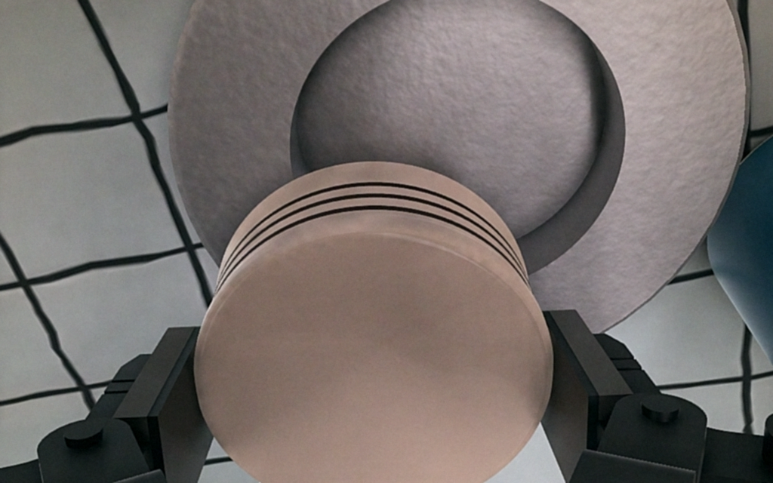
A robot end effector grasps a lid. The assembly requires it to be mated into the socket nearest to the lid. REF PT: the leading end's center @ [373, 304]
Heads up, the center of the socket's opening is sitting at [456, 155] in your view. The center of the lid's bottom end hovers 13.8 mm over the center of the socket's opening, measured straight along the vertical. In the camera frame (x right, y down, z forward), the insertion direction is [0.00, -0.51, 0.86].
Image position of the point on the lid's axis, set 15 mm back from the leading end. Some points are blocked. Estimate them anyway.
[374, 348]
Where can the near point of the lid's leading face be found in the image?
[359, 161]
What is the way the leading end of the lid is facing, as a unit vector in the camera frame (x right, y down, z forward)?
[-0.02, -0.47, 0.88]
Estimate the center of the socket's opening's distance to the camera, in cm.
16.2 cm
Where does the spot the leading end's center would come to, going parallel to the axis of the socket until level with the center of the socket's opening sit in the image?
[374, 268]
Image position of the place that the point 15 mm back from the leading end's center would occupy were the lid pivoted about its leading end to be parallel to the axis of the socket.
[372, 350]
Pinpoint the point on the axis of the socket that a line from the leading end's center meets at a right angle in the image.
[462, 185]
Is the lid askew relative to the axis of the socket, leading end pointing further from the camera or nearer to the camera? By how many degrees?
Further, 2°
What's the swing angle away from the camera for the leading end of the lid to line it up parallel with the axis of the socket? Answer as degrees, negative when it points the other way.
-2
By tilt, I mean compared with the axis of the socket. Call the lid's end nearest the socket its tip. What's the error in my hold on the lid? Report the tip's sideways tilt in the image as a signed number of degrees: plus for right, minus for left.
-2°
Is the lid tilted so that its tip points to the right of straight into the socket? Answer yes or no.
no
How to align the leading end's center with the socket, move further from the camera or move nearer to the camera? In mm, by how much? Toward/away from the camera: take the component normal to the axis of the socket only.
Nearer, 26 mm
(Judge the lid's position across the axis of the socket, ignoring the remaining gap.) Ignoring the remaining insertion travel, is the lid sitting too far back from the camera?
Yes.
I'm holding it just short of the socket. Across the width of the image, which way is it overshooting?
To the left.
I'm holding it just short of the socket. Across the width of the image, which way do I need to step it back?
To the right.
